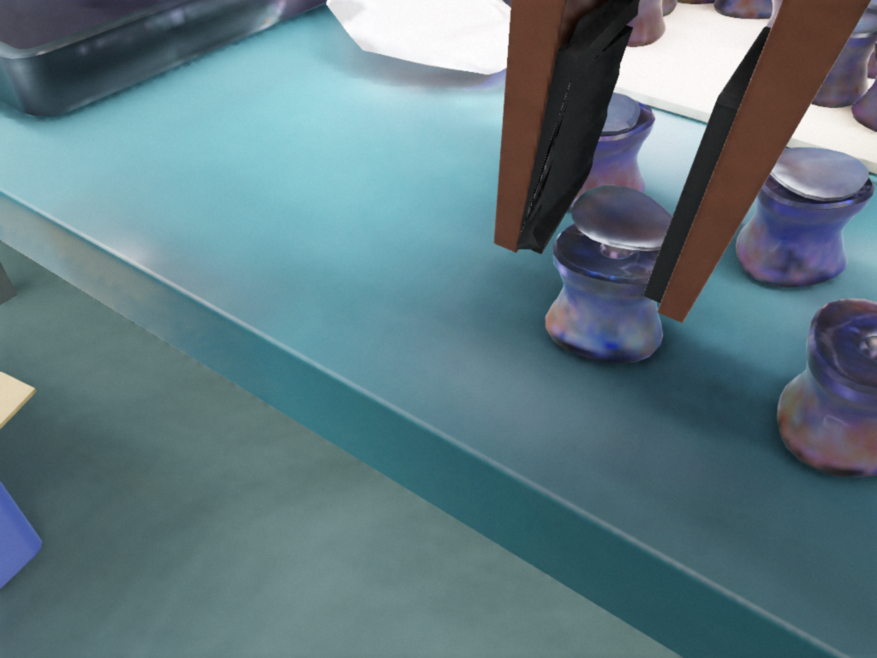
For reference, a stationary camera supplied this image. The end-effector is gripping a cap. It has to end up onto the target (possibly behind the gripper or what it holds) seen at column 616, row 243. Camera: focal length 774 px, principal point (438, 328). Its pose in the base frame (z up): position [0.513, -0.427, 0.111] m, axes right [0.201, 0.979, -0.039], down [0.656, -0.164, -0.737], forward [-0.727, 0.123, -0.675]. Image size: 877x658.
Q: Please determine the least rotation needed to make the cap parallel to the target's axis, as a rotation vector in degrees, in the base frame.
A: [9, -2, 0]
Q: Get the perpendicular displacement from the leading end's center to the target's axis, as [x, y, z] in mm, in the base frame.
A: [-0.2, -0.7, 0.0]
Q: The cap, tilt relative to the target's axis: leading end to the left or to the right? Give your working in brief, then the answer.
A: Leading end at (623, 220)
10 mm back along its center line: (639, 173)
If it were straight, that would be at (630, 173)
The difference has a component of 9.0 px to the right
At about 5.78 px/mm, that's 9.0 / 5.78 = 1.6 mm
Its back end leans asin(1.6 / 10) = 9° that way, so its leading end points to the left
Final answer: left
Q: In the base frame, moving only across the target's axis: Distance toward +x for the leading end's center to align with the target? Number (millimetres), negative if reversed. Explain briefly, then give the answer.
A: Move to the right ≈ -0.7 mm, along [0.44, 0.90, 0.00]
Move further from the camera ≈ -0.2 mm, along [-0.90, 0.44, 0.00]
x: -0.7 × 0.44 + -0.2 × -0.9 = -0.1 mm
Final answer: -0.1
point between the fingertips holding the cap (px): (614, 234)
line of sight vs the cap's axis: 58°
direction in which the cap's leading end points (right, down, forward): [-0.12, 0.73, 0.68]
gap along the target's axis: 5.4 mm
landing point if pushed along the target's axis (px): (620, 243)
